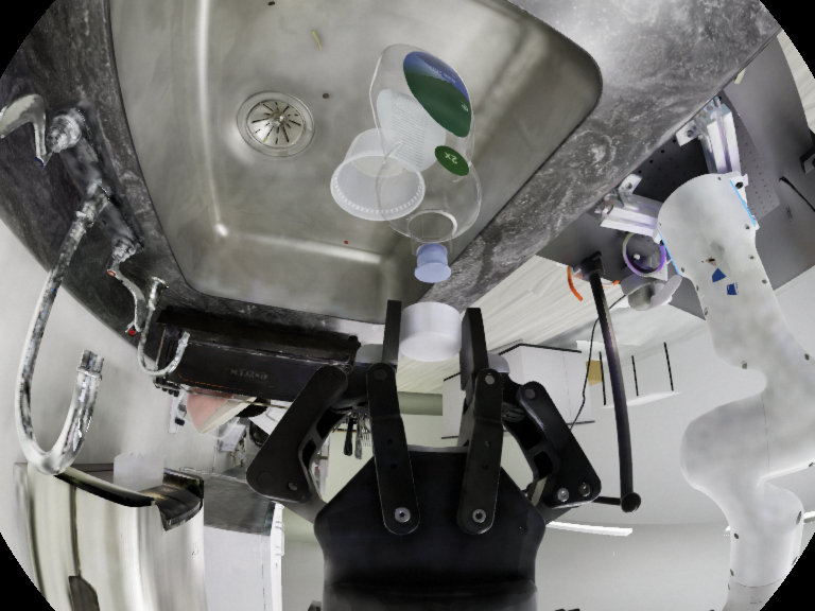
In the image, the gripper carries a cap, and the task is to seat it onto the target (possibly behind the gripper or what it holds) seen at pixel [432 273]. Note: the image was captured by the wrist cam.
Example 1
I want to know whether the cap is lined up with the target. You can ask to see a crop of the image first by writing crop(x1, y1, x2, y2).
crop(370, 200, 510, 340)
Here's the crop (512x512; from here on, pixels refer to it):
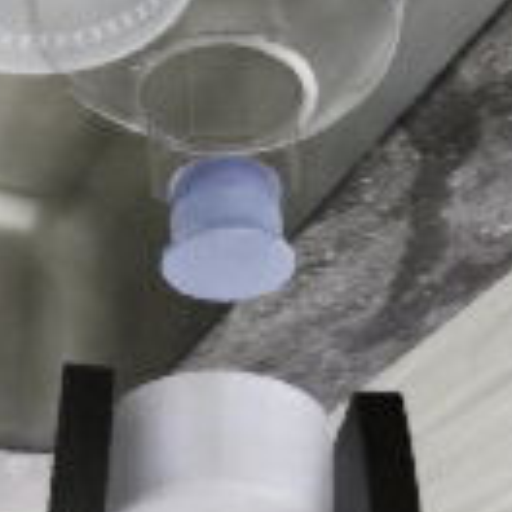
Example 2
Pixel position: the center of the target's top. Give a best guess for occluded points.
(227, 268)
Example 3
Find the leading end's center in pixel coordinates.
(218, 433)
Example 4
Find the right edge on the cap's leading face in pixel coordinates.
(330, 433)
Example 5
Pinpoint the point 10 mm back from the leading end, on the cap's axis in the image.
(216, 495)
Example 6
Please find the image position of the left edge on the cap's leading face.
(105, 432)
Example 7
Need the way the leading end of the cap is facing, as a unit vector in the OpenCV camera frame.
[0.05, -0.83, 0.55]
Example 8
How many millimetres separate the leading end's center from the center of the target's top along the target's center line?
27.3 mm
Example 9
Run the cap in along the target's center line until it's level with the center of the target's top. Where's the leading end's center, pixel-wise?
(214, 267)
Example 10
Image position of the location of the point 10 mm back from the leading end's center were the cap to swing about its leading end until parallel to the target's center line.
(219, 499)
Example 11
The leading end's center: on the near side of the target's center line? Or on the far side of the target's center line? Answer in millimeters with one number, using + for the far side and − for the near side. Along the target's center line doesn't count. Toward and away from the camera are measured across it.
-0.3
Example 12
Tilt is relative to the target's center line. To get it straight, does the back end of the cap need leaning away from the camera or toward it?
Away from the camera
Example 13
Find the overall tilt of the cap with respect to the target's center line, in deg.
8
